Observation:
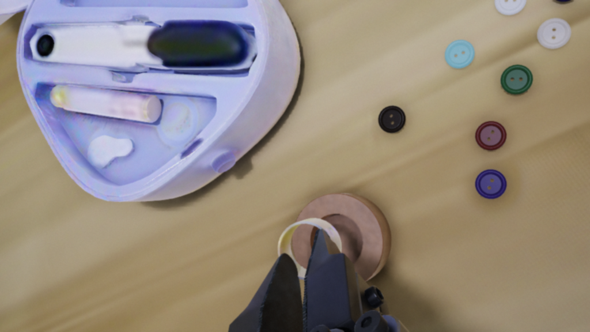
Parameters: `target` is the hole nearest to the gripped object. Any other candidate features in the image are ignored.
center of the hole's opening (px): (335,241)
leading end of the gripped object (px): (314,245)
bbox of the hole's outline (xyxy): [310, 213, 362, 269]
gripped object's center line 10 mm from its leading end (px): (306,250)
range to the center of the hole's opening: 21.5 cm
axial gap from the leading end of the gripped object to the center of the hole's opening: 28.9 mm
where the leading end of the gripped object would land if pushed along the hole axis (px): (339,239)
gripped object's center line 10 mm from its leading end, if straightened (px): (304,248)

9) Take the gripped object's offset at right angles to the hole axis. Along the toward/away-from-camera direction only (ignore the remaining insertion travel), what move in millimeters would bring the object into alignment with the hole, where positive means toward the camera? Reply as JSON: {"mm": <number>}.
{"mm": -1.7}

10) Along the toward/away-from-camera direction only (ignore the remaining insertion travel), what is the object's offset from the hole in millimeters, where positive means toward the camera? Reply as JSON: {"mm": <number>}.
{"mm": 1.7}
